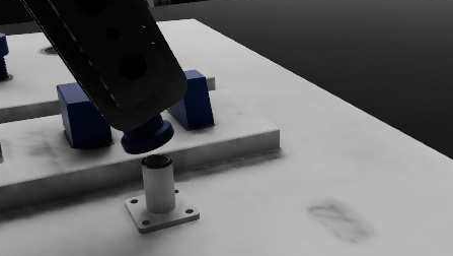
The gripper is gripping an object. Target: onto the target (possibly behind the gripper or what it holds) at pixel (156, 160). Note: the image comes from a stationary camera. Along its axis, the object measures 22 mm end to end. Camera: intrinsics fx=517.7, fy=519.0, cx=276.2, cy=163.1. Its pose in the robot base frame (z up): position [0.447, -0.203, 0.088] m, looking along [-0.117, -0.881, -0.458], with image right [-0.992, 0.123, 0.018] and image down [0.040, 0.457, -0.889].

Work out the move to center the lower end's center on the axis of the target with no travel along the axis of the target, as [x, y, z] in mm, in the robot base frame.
[-1.6, 2.5, 0.0]
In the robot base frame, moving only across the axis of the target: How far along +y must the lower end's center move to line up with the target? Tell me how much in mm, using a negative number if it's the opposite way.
2
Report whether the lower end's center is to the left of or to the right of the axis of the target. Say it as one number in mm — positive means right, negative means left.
-1
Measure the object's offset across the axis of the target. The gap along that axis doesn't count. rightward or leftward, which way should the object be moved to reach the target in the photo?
rightward
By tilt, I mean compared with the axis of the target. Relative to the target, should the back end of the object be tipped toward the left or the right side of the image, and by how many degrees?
Toward the right side, 16.2 degrees
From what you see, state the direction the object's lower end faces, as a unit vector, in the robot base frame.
[-0.28, 0.02, -0.96]
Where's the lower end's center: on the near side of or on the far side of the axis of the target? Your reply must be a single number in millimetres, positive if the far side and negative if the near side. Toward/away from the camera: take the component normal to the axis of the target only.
3
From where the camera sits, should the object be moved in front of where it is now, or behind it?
in front
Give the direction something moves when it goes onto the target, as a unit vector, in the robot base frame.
[0.00, 0.00, -1.00]
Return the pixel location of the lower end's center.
(150, 141)
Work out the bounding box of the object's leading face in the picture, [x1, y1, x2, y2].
[124, 129, 175, 155]
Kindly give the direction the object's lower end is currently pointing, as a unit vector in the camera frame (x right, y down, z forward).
[0.27, 0.85, 0.46]
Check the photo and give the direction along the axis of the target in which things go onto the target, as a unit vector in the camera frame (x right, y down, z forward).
[-0.02, 0.89, 0.46]
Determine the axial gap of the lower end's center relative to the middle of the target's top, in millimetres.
4 mm
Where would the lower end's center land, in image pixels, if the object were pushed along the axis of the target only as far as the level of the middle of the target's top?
(151, 156)
